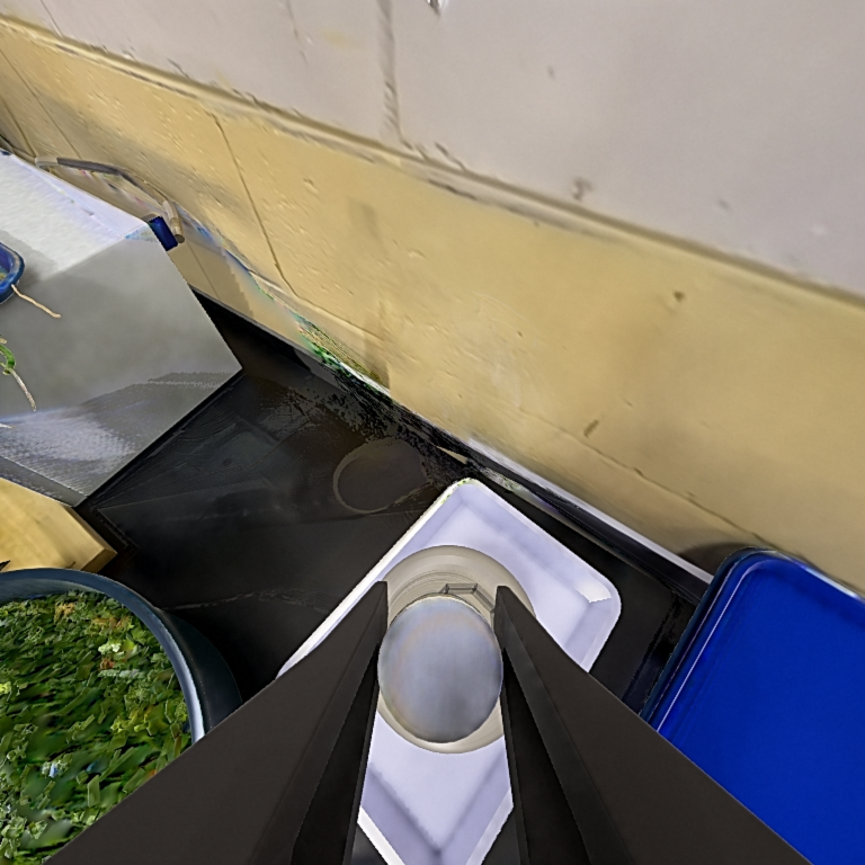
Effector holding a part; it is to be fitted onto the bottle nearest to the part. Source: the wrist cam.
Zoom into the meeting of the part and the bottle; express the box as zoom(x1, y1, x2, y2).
zoom(300, 580, 550, 830)
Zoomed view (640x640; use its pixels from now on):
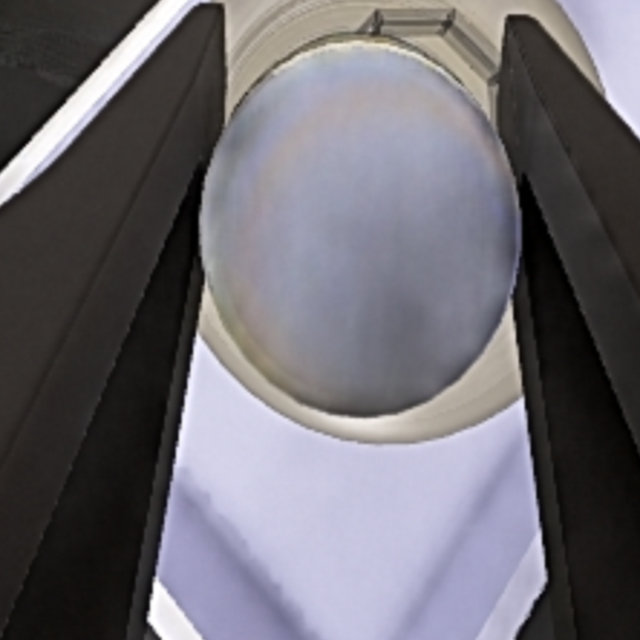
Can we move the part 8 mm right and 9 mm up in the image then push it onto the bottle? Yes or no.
No. Swing the part's back end 4° up in the image, pivoting on its leading end. Then make that move, and slide it straight on.
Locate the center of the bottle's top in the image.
(420, 113)
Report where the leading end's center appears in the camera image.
(358, 200)
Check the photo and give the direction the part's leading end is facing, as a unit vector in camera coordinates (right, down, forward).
[0.01, 0.45, 0.89]
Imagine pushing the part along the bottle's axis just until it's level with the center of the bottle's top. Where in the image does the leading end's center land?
(356, 199)
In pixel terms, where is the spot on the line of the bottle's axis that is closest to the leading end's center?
(426, 108)
